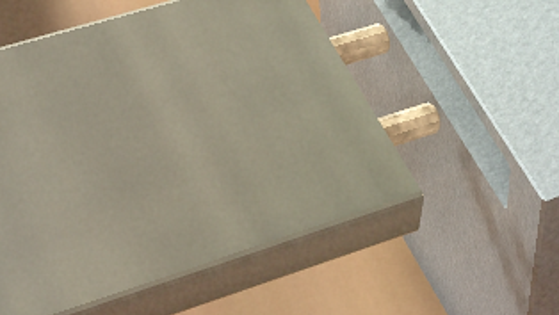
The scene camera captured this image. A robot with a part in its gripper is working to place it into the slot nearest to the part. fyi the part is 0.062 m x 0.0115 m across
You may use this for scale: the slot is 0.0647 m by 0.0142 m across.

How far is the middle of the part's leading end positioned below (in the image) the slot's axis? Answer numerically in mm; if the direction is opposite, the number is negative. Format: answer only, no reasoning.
-0.3
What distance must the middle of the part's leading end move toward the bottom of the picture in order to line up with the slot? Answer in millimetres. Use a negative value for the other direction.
0.3
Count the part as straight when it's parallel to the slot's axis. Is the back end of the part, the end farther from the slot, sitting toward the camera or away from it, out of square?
Toward the camera
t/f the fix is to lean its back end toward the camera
false
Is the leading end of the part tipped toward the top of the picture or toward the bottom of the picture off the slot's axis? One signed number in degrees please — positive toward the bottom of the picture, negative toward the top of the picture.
3
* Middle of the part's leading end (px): (409, 76)
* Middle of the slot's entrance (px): (432, 69)
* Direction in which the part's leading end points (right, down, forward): [0.89, -0.31, 0.34]
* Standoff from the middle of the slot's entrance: 5.8 mm
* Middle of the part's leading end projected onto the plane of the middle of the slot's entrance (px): (436, 66)
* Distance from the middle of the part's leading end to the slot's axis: 3.4 mm
